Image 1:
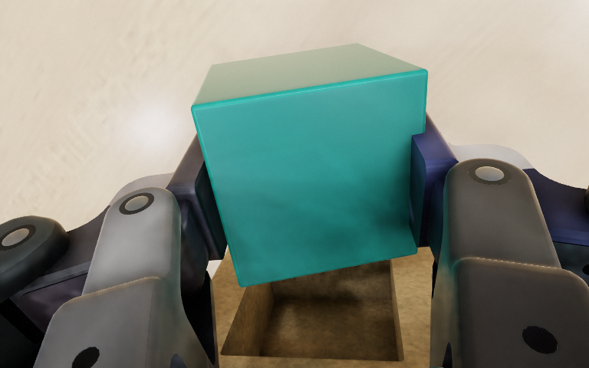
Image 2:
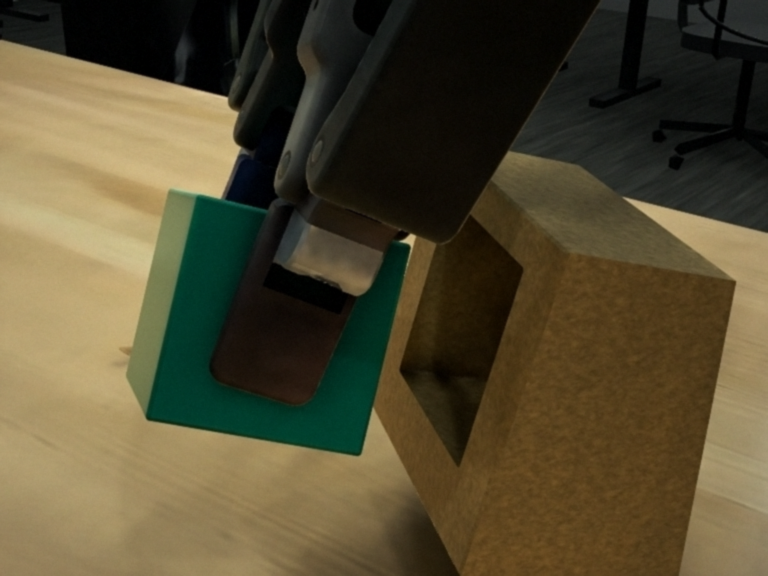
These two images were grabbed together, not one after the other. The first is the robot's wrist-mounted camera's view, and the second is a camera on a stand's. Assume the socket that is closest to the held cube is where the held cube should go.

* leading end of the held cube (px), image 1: (314, 220)
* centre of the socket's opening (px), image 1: (316, 290)
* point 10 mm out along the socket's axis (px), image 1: (312, 265)
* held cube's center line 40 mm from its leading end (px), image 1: (298, 85)
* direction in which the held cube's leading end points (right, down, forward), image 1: [0.12, 0.87, 0.48]
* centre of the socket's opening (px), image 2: (454, 325)
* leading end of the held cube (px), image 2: (356, 335)
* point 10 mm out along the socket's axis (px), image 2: (413, 319)
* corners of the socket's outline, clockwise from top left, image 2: (451, 193), (524, 268), (458, 470), (398, 370)
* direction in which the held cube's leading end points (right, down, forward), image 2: [0.92, 0.21, 0.32]
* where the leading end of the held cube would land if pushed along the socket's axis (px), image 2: (445, 347)
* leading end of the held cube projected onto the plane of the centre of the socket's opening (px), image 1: (322, 277)
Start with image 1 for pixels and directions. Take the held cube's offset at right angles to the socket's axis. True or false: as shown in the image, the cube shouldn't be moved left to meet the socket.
False
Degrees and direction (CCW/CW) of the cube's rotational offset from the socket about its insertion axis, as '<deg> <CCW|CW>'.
16 CCW
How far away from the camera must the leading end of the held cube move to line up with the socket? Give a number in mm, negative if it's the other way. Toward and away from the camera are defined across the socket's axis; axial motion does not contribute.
-5.9
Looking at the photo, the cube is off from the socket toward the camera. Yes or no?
No
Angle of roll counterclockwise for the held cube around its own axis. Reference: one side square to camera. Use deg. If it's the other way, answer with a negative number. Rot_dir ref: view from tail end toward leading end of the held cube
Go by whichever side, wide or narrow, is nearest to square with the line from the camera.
+7
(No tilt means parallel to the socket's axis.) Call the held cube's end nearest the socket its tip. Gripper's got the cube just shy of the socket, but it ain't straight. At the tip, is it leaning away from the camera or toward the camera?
Away
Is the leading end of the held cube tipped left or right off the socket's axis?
left
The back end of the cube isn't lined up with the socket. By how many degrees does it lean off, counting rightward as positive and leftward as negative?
+2°
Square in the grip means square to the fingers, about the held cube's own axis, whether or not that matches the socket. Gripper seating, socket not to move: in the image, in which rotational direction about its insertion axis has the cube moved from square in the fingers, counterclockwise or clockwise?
Counterclockwise
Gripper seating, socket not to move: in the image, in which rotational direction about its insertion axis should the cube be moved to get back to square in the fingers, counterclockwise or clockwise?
Clockwise
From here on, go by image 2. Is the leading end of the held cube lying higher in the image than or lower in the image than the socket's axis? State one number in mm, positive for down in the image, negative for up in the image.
+5.3
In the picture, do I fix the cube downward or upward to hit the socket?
Fix it upward in the picture.
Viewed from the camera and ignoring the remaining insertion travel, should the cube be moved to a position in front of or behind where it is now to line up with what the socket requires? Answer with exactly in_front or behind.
in_front
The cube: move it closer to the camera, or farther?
Closer
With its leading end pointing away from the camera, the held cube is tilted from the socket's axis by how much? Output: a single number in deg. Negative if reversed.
-1
